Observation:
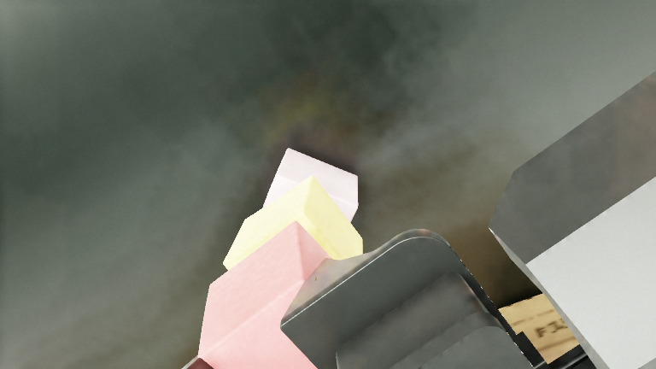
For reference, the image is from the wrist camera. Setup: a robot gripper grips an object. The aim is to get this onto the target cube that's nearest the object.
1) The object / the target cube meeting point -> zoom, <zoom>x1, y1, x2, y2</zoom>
<zoom>160, 89, 440, 369</zoom>
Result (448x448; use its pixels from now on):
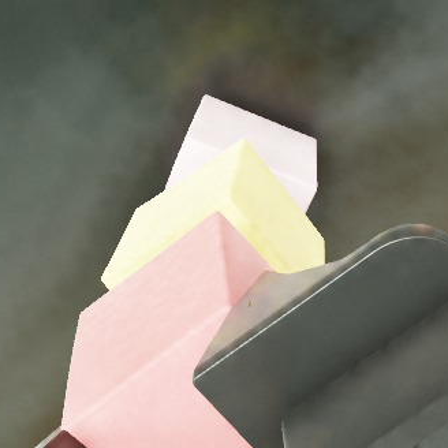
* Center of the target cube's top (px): (212, 300)
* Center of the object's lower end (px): (205, 318)
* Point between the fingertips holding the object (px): (211, 333)
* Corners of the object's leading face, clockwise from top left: (78, 311), (217, 205), (326, 325), (195, 419)
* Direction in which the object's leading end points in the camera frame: [-0.12, -0.36, 0.92]
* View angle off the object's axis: 33°
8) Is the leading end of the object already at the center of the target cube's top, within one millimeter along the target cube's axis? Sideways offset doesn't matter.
No
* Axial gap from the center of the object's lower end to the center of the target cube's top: 7.3 mm
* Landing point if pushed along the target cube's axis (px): (210, 298)
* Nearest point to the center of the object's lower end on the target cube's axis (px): (207, 319)
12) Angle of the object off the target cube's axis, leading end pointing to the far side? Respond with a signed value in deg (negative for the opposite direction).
+3
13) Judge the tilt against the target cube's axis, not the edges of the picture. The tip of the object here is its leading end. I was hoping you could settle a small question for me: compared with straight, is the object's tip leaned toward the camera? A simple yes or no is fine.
No
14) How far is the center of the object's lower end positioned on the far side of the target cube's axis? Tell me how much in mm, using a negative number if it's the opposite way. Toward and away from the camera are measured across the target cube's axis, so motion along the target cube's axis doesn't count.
-0.2
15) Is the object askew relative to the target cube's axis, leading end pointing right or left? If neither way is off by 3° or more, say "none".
Left
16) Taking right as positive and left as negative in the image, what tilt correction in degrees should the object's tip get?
10°
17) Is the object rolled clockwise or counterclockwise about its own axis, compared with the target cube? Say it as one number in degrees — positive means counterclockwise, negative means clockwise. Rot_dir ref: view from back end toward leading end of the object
+2
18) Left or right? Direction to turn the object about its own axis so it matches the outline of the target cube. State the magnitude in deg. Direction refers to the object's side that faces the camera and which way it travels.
Right, 2°
